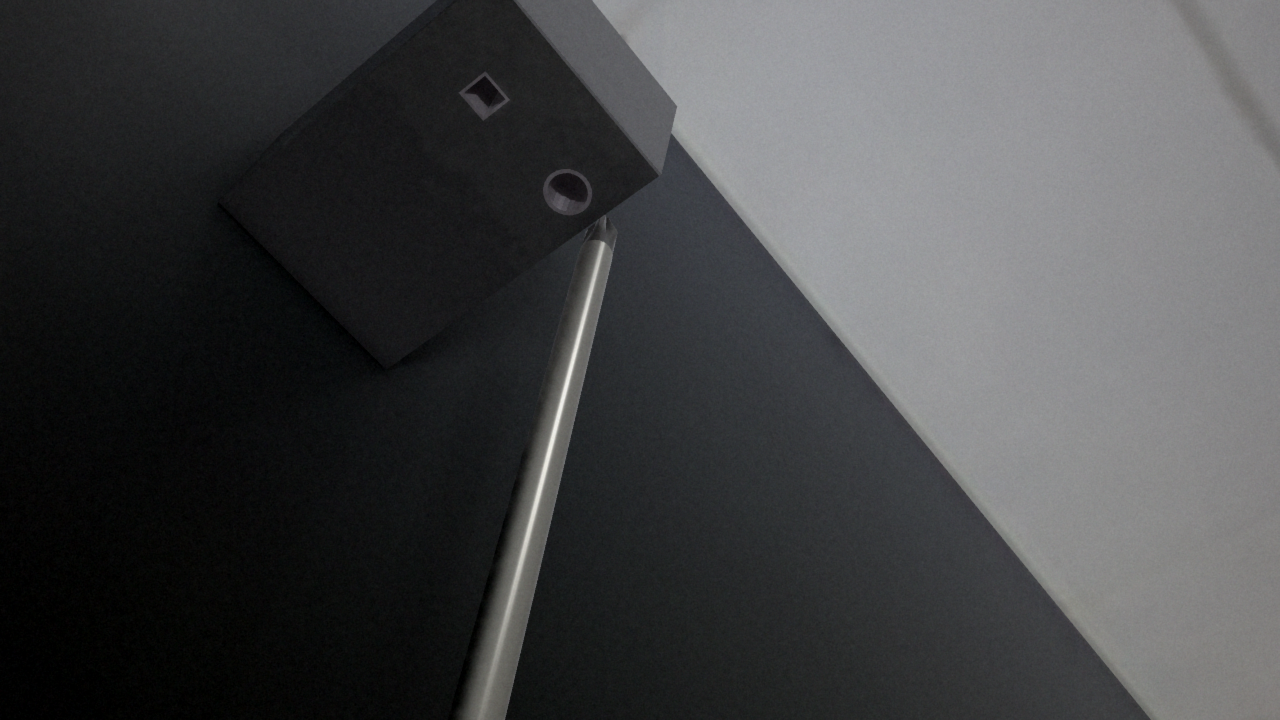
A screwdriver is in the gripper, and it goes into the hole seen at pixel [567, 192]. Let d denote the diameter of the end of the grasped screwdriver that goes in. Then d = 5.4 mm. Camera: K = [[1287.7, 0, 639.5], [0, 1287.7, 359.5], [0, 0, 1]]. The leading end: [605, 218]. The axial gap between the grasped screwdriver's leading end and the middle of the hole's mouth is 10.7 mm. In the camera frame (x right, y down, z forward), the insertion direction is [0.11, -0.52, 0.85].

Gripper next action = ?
Move the screwdriver 7.6 mm to the left and 2.8 mm further from the camera. Then slide it straight in.

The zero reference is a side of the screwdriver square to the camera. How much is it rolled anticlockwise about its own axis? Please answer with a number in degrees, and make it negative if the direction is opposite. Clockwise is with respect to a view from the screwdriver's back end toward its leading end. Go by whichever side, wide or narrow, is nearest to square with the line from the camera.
-29
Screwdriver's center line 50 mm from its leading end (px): [562, 381]
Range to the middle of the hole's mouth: 23.0 cm
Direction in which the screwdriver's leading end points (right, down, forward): [0.09, -0.54, 0.84]
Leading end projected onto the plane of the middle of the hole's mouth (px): [612, 192]
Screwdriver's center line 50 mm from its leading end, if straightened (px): [558, 373]
